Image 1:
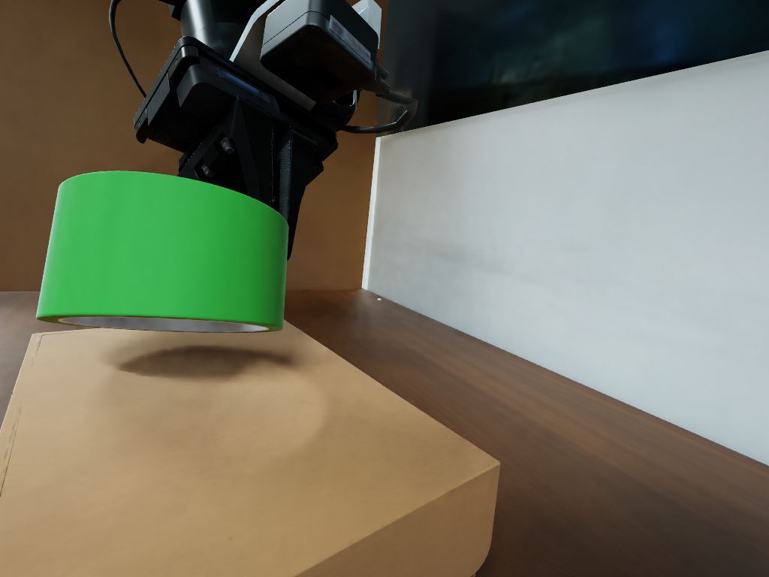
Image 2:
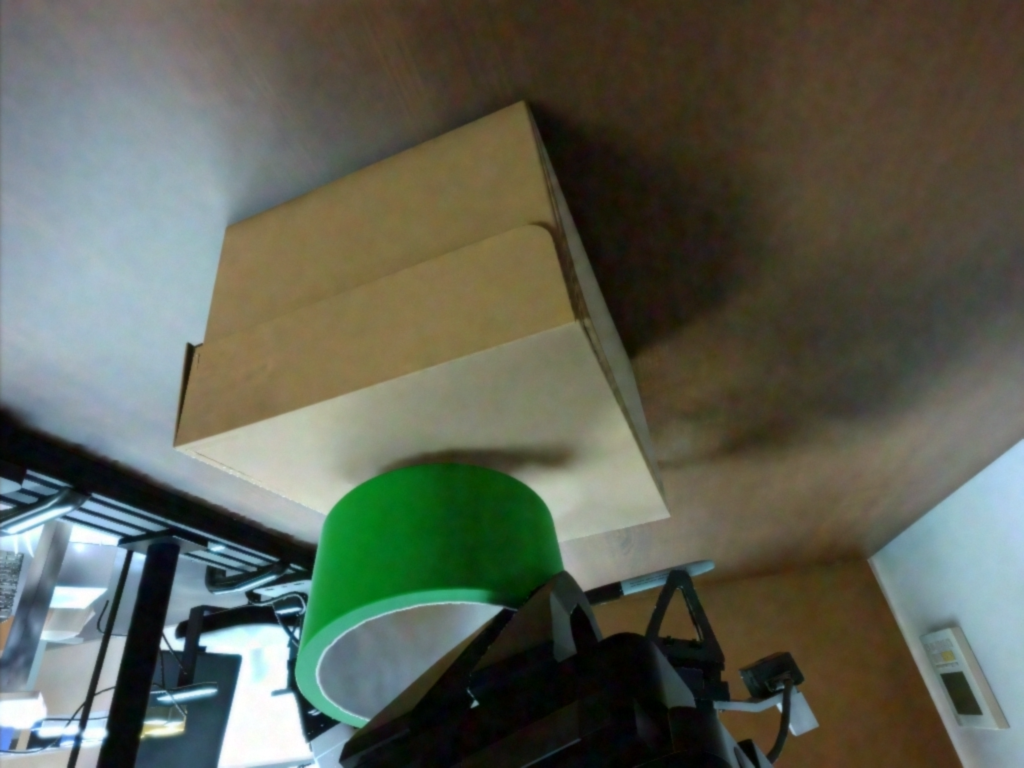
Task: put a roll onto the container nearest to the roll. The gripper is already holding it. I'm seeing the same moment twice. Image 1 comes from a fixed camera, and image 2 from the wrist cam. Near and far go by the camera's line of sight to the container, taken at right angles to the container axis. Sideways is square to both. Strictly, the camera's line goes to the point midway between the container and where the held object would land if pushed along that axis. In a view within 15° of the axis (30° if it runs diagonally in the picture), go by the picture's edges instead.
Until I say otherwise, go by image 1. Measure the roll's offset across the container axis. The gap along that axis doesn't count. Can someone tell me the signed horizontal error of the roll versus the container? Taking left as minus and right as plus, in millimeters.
-18.2 mm

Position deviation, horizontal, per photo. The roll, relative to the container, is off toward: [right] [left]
Left

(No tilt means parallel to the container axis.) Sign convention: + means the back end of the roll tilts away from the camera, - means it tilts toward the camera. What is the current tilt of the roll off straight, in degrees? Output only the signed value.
+21

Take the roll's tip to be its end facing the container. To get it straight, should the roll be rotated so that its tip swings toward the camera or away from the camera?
Away from the camera

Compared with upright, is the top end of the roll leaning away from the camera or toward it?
away

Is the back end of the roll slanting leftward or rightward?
It slants rightward.

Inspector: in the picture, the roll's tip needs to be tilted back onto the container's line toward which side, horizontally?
Right

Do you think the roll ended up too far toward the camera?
No

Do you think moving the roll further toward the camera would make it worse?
No

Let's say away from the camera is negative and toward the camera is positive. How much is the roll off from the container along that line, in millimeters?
-12.9 mm
